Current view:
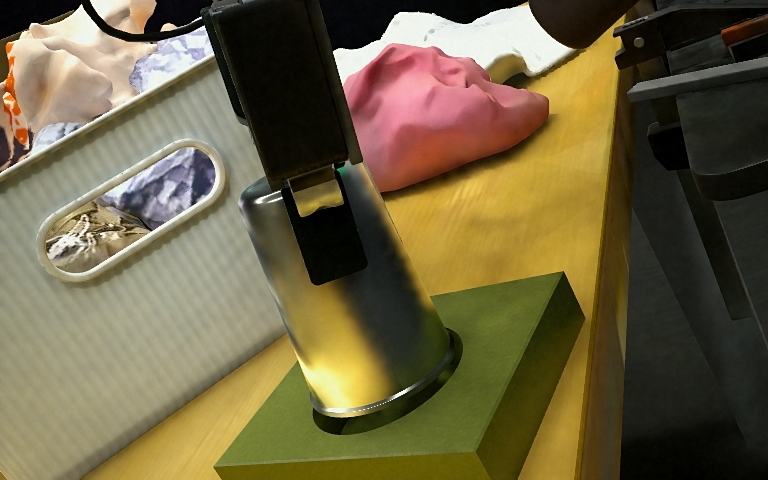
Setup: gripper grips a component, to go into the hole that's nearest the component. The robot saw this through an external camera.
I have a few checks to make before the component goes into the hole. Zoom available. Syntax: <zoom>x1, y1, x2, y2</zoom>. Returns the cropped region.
<zoom>230, 220, 490, 480</zoom>
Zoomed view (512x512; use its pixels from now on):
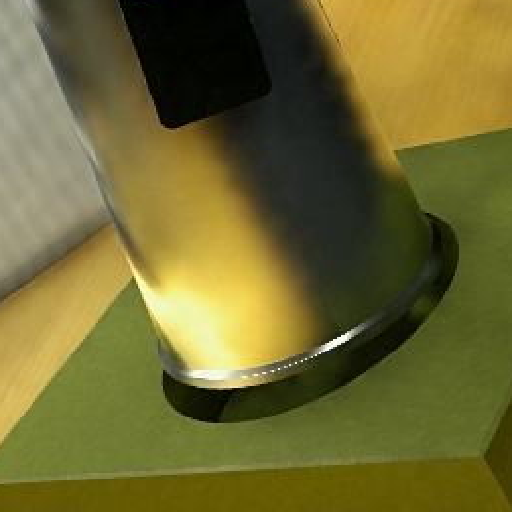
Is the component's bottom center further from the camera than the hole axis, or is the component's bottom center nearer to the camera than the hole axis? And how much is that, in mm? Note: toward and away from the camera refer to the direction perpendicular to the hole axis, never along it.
further, 0.3 mm
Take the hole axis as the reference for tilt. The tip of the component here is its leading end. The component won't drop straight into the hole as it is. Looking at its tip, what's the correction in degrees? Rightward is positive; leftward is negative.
+5.3°
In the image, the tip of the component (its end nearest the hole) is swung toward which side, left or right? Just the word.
left
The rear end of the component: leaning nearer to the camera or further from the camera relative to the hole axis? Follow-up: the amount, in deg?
further, 1.4 deg
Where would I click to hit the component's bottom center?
[300, 295]
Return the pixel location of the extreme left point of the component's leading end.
[161, 362]
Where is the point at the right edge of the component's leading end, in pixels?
[438, 229]
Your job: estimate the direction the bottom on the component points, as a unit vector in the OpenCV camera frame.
[0.37, 0.88, 0.30]
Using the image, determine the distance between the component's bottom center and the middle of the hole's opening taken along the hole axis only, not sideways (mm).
3.6 mm
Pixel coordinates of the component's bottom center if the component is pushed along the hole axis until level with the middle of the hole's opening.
[308, 308]
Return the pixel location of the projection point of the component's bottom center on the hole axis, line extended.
[300, 296]
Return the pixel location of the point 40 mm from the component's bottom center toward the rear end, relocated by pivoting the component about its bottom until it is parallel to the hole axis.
[213, 142]
